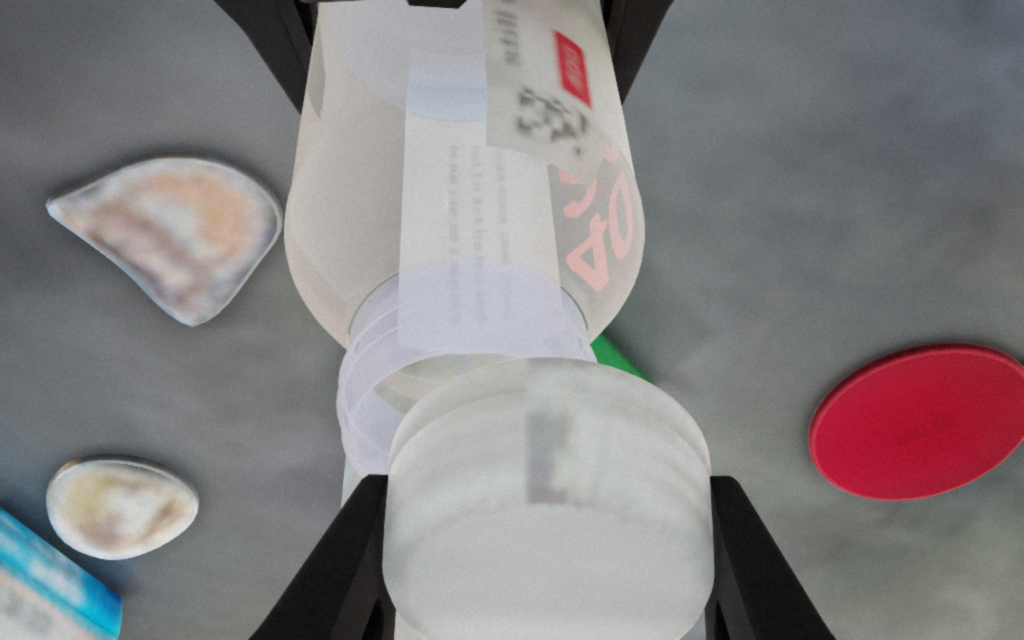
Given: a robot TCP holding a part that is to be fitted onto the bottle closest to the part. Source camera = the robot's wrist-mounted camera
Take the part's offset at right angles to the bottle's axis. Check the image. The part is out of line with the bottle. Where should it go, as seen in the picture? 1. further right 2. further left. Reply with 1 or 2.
2
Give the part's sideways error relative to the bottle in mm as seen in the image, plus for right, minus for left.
+10 mm
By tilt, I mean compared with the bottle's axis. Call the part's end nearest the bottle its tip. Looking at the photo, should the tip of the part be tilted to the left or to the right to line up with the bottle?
To the left.
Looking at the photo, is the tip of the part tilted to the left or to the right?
To the right.
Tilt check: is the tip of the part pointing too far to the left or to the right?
right
